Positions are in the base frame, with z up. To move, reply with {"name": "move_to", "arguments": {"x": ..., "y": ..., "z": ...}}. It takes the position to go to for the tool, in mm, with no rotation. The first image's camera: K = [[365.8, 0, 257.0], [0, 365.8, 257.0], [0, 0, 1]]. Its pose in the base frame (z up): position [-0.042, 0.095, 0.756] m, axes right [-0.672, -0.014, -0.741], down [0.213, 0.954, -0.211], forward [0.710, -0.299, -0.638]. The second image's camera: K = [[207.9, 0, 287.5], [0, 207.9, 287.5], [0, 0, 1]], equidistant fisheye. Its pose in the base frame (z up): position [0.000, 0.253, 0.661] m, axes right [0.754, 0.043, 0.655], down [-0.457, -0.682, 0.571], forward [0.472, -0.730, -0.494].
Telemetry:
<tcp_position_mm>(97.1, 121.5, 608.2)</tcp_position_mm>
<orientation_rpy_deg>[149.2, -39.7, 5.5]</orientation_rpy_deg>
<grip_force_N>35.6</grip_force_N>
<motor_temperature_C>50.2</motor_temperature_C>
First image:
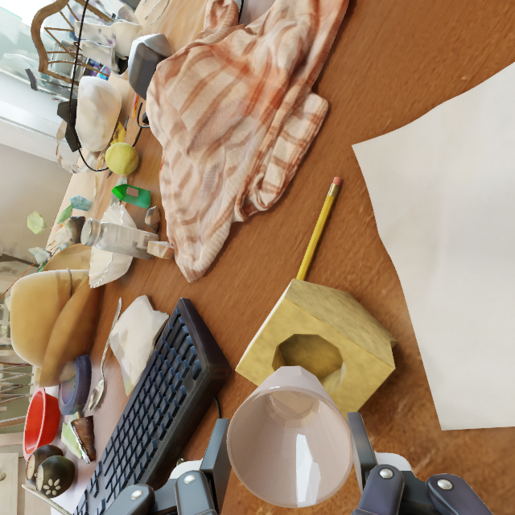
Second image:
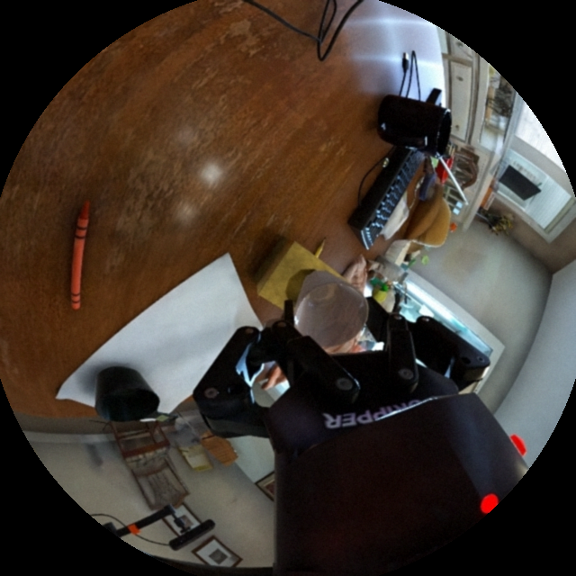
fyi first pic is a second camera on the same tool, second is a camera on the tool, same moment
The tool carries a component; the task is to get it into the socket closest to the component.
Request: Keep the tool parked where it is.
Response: {"name": "move_to", "arguments": {"x": 97.1, "y": 121.5, "z": 608.2}}

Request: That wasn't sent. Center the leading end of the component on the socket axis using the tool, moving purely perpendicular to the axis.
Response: {"name": "move_to", "arguments": {"x": 87.7, "y": 114.6, "z": 607.4}}
